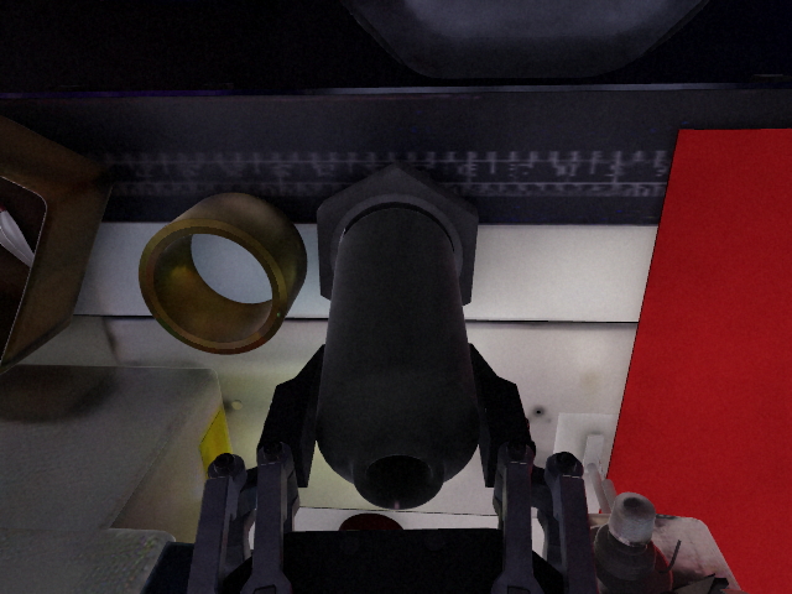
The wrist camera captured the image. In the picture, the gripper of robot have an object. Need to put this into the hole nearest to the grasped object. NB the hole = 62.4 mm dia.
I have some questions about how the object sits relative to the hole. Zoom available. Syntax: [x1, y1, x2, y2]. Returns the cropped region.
[230, 140, 640, 550]
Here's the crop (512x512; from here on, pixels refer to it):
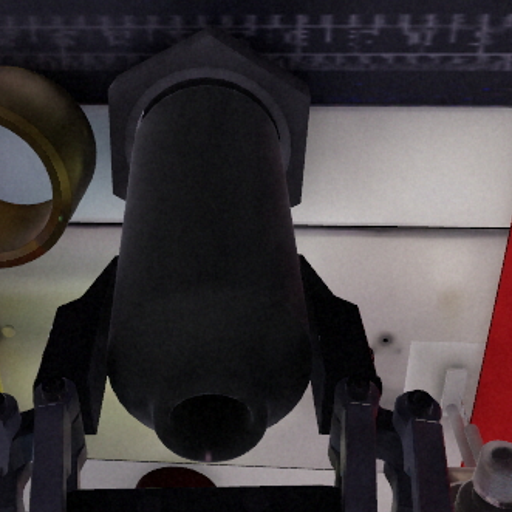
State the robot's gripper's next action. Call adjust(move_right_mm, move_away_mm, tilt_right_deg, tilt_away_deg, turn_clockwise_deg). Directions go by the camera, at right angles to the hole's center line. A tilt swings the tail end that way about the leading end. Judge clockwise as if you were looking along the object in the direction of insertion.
adjust(-0.2, -0.4, -5, -3, 0)
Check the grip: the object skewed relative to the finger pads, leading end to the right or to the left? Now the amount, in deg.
left, 1 deg
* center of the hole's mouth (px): (207, 148)
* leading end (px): (206, 153)
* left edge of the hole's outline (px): (134, 135)
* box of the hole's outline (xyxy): [134, 78, 280, 213]
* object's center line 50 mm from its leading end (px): (207, 215)
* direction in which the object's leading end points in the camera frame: [-0.01, -0.50, 0.87]
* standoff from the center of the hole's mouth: 4 mm
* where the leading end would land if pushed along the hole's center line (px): (207, 149)
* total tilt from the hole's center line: 6 deg
